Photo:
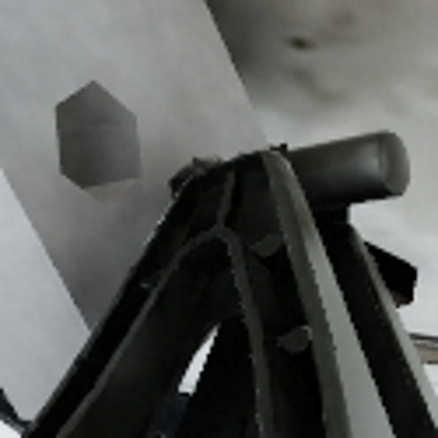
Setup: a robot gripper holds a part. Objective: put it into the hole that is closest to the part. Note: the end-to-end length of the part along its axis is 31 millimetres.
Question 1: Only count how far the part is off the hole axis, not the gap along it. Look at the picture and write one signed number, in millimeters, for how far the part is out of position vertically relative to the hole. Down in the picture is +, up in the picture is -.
+10.3 mm

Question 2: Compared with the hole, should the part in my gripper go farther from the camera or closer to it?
It should go closer to the camera.

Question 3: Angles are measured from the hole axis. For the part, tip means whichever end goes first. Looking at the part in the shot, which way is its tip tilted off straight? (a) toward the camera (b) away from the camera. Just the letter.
a

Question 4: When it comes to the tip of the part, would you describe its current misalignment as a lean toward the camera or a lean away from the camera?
Toward

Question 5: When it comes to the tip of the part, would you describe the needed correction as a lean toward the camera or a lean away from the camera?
Away
